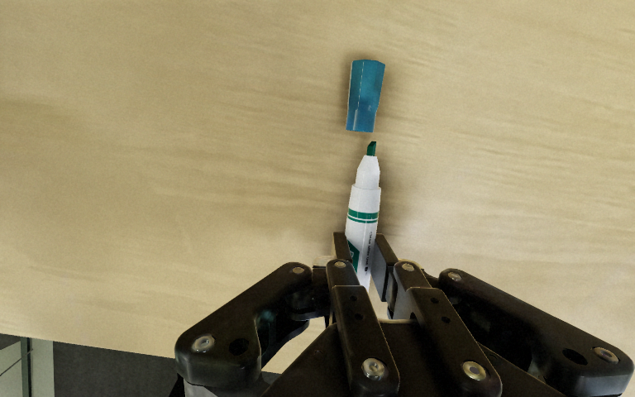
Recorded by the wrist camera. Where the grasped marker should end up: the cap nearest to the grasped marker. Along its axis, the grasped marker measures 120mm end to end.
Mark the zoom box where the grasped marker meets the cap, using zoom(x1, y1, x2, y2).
zoom(330, 100, 430, 200)
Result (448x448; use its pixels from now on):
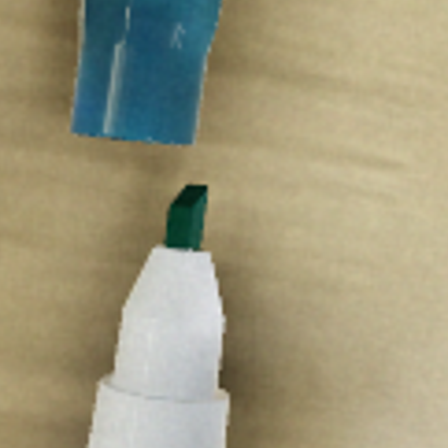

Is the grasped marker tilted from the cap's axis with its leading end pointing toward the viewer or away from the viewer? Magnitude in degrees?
Toward, 1.1°
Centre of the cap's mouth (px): [131, 140]
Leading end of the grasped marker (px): [193, 184]
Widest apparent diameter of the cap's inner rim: 112 px
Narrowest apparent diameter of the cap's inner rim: 2 px
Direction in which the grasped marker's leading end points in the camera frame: [0.09, -0.97, -0.25]
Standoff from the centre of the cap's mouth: 4.3 mm
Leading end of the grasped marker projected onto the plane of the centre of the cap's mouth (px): [198, 147]
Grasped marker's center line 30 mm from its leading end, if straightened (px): [158, 430]
